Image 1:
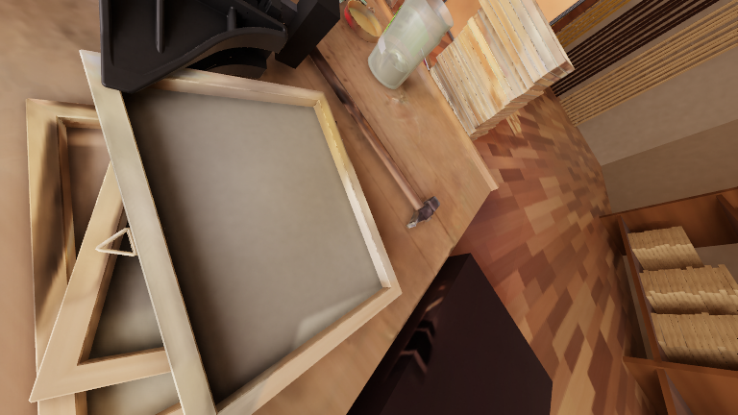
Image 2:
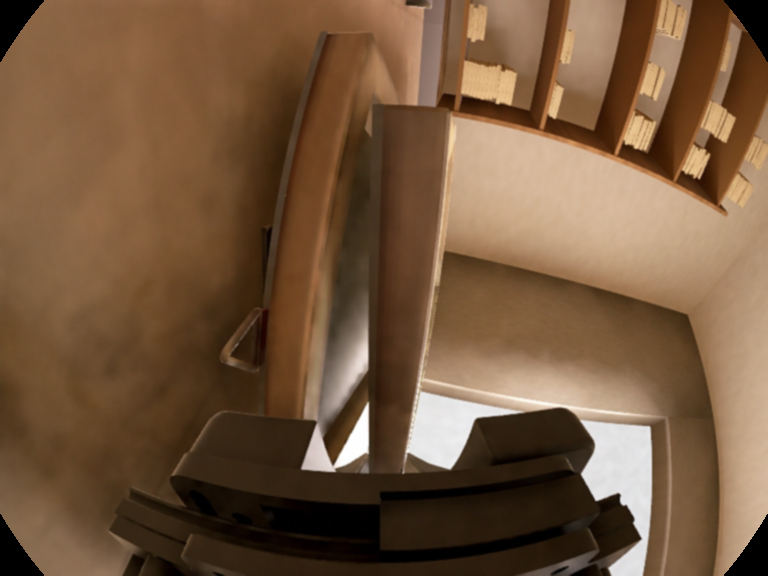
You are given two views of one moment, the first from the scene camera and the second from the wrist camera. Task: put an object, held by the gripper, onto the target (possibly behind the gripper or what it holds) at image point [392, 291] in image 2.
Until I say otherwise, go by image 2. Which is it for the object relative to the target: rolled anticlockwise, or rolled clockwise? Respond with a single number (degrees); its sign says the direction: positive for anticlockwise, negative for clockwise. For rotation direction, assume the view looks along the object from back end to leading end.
21
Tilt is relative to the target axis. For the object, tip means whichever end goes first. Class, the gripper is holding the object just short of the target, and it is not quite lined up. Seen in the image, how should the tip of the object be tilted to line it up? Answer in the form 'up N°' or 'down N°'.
up 4°
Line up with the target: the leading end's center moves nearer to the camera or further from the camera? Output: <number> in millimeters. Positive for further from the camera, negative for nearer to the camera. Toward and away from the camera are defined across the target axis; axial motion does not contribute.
-11.4
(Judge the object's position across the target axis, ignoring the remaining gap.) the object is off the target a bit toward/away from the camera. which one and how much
away, 11.4 mm
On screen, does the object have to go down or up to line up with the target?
Down
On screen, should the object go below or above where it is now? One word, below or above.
below
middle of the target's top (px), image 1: (252, 198)
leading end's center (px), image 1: (270, 211)
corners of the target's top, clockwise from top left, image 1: (146, 49), (337, 120), (348, 333), (24, 406)
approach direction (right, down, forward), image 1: [-0.56, 0.32, 0.76]
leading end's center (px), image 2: (417, 272)
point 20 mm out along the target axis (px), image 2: (426, 298)
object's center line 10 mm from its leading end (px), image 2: (433, 274)
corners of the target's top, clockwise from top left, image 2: (371, 26), (430, 187), (396, 353), (296, 545)
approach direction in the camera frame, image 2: [-0.96, -0.21, 0.17]
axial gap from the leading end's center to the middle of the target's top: 10.7 mm
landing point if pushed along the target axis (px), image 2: (400, 268)
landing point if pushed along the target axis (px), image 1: (267, 215)
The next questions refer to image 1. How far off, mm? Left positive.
-16.2 mm
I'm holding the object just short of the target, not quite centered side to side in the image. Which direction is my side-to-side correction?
Leftward.
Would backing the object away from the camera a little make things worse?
No
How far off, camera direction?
7.8 mm too close to the camera.
